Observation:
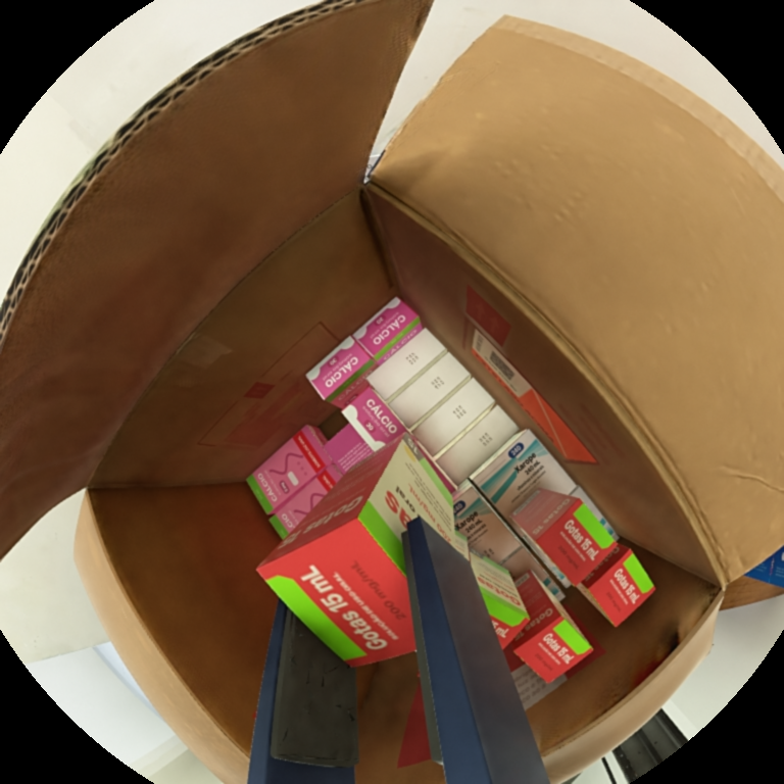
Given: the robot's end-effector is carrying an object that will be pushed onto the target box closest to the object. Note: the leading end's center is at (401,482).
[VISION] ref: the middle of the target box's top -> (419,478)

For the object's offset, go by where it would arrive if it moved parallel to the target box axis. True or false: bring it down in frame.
True
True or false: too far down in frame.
False
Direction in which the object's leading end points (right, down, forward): [0.15, -0.07, 0.99]
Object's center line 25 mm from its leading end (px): (393,504)
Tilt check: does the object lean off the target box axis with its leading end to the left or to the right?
Left
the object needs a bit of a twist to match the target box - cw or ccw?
ccw
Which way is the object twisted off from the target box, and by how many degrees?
Clockwise, 7°
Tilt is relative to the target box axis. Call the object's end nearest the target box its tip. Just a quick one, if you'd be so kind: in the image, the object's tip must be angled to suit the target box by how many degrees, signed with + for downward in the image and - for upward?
+17°
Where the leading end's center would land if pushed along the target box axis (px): (425,474)
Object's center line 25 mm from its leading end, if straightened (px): (390,486)
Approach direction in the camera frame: [0.20, 0.22, 0.95]
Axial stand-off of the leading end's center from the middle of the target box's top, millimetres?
Unclear when looking along the axis: about 96 to 123 mm. A look from the side would settle it.
